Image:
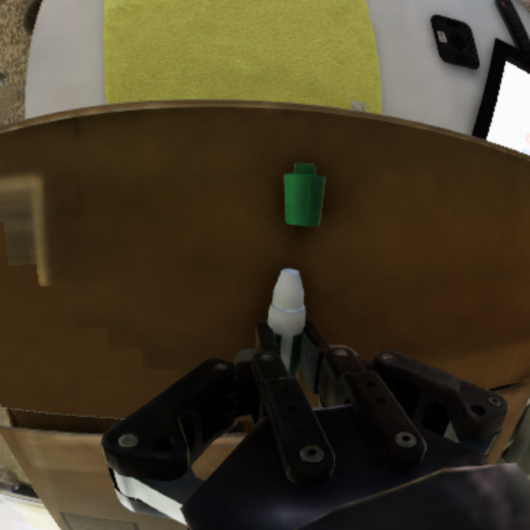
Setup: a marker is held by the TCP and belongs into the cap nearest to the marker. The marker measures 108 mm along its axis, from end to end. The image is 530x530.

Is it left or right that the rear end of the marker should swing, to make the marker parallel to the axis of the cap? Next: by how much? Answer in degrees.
0°
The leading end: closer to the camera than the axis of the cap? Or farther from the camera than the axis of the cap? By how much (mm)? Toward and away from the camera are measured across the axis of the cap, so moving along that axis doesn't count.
Hard to tell from this view: somewhere between 22.0 mm closer and 5.0 mm farther. A closer look or another angle would help.
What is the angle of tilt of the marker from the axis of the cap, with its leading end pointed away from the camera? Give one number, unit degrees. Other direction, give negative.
-2
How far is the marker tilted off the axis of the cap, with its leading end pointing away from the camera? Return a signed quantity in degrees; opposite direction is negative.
-2
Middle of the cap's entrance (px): (302, 223)
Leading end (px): (290, 271)
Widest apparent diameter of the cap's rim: 31 px
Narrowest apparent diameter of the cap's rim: 3 px
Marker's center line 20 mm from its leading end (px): (287, 311)
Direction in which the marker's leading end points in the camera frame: [0.00, -0.93, -0.36]
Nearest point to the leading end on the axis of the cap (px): (299, 267)
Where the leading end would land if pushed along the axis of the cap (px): (293, 225)
